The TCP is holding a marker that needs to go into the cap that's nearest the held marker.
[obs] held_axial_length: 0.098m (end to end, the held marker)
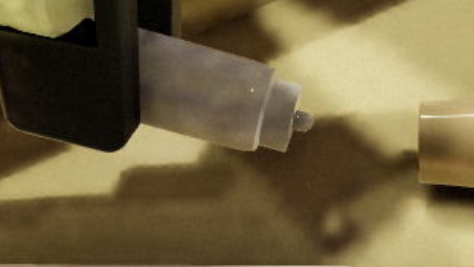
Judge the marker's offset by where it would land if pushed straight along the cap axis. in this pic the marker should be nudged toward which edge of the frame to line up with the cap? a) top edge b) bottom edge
b
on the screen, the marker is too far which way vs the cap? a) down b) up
b
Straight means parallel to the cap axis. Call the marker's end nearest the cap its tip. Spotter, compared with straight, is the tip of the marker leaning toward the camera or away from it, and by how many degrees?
Away from the camera, 12°
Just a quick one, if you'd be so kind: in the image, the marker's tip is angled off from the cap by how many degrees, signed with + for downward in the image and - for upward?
+15°
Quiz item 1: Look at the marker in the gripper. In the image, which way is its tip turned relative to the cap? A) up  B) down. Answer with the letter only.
B
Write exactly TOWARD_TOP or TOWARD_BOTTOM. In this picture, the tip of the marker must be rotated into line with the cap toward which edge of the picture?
TOWARD_TOP
